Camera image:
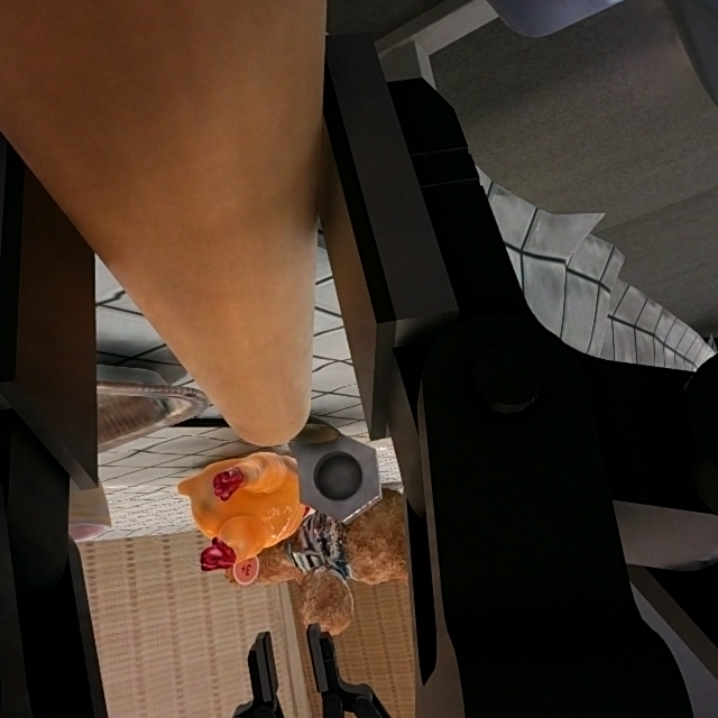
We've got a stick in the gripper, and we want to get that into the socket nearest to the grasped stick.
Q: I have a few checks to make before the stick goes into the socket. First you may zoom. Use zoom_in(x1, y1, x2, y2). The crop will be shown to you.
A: zoom_in(70, 220, 430, 580)
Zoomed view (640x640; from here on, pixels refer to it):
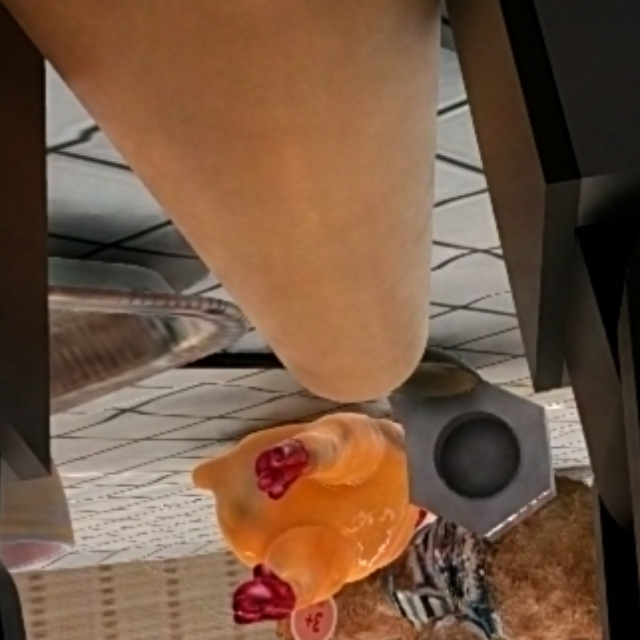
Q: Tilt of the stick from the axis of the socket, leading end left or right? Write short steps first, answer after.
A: Leading end at [352, 327]
50 mm back along its center line: [335, 274]
If it were straight, that would be at [289, 263]
The difference has a component of 46.0 px right
At about 6.91 px/mm, that's 46.0 / 6.91 = 6.7 mm
Its rear end leans asin(6.7 / 50) = 8° that way, so its leading end points left
=> Left
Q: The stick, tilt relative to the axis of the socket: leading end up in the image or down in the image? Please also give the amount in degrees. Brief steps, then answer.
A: Leading end at [352, 327]
50 mm back along its center line: [335, 274]
If it were straight, that would be at [289, 263]
The difference has a component of 11.3 px down in the image
At about 6.82 px/mm, that's 11.3 / 6.82 = 1.7 mm
Its rear end leans asin(1.7 / 50) = 2° that way, so its leading end points up in the image
=> Up, 2°
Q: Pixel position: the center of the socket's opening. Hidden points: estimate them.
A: [476, 454]
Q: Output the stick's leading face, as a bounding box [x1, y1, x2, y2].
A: [276, 253, 428, 403]
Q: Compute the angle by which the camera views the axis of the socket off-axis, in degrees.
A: 8°
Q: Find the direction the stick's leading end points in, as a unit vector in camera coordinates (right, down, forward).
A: [-0.07, 0.21, 0.98]
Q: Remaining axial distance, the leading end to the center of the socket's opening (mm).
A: Can't tell exactly when looking along the axis: roughly 206 to 255 mm. A look from the side would help.
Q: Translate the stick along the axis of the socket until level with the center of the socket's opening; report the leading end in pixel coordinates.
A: [477, 454]
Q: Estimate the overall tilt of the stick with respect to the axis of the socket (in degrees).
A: 8°
